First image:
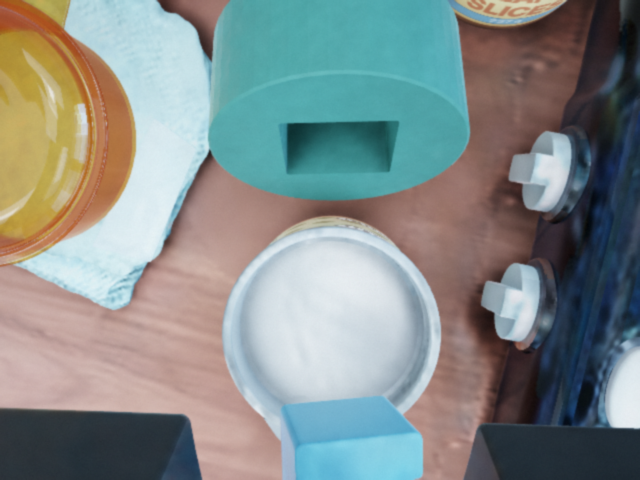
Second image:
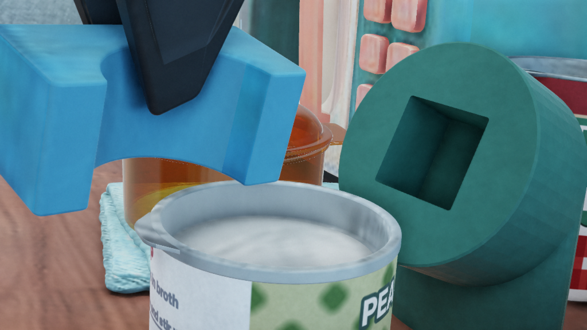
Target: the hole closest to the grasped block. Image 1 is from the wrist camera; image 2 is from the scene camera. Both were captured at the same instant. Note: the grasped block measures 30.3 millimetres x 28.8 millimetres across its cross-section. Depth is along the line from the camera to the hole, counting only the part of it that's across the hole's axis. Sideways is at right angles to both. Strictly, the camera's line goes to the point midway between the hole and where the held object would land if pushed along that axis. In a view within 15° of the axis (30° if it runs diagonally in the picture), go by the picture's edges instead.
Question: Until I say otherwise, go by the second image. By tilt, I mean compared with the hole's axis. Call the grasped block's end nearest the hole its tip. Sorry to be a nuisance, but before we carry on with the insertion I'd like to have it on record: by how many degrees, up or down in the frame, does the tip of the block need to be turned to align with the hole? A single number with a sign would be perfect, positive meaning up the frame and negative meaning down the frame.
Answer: -23°
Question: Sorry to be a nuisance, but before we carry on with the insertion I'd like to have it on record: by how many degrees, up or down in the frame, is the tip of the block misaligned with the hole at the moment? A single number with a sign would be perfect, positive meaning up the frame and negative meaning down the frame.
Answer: +23°
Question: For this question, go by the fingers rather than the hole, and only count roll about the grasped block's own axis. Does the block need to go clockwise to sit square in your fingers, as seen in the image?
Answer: No
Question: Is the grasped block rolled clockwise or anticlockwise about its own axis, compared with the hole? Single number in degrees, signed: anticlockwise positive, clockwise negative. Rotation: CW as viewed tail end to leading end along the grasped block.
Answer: -12
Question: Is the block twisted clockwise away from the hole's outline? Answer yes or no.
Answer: Yes
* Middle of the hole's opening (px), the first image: (338, 149)
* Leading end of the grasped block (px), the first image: (346, 416)
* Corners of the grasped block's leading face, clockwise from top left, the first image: (279, 403), (386, 394), (423, 432), (295, 445)
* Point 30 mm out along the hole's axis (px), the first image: (341, 252)
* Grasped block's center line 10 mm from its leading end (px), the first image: (347, 455)
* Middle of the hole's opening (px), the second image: (429, 150)
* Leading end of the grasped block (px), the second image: (257, 101)
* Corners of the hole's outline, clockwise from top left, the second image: (411, 94), (490, 118), (449, 211), (374, 180)
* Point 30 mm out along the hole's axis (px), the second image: (370, 118)
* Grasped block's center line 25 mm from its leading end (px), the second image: (171, 107)
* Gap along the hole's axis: 71 mm
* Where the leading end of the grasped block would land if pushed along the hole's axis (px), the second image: (417, 180)
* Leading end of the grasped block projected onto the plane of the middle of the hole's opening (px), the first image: (339, 165)
